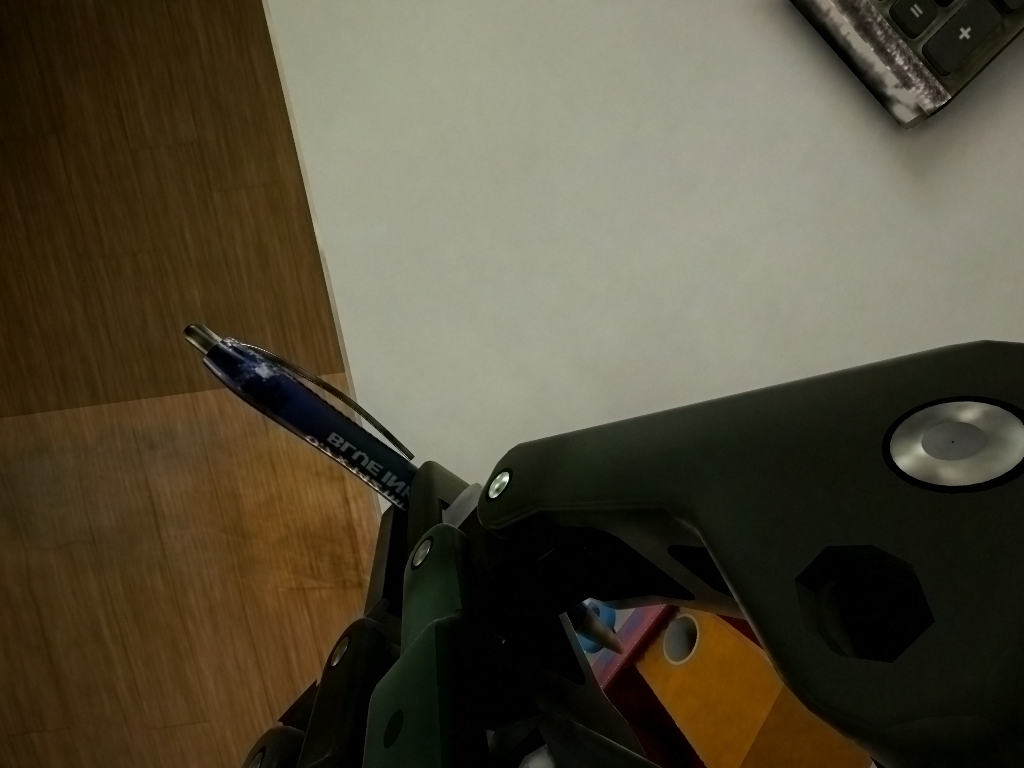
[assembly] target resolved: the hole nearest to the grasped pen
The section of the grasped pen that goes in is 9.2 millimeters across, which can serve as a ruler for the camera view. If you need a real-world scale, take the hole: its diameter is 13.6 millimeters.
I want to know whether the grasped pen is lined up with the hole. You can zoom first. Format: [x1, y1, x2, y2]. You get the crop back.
[510, 508, 770, 768]
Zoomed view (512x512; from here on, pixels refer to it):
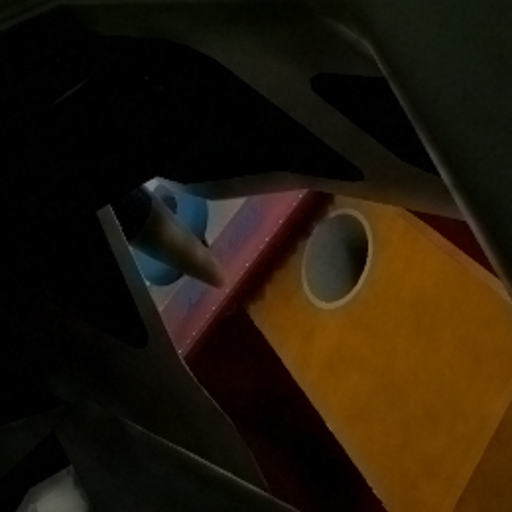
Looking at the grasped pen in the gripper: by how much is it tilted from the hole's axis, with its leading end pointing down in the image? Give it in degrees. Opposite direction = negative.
3
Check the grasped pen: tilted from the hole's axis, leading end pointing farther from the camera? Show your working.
If it were straight, the grasped pen would be seen about 58° from end-on
It's seen about 50° from end-on
Its rear end leans 58 - 50 = 8° closer to the camera, so its leading end points farther from the camera
Final answer: Yes
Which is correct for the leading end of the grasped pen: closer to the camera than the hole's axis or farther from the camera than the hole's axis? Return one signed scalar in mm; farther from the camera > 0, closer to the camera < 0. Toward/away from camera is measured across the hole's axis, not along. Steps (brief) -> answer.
Leading end at (222, 280), hole at (335, 256)
Gap along the axis ≈ 17.1 mm
Pushed straight in, it lands at (313, 341)
Its miss has a component of 12.8 px closer to the camera
Scale that way ≈ 4.62 px/mm
Offset = 12.8 / 4.62 = 2.8 mm
Final answer: -2.8
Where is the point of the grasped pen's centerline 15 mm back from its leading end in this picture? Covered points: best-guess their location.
(150, 225)
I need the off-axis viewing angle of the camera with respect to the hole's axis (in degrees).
54°
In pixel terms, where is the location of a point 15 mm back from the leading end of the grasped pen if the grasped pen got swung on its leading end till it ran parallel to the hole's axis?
(141, 226)
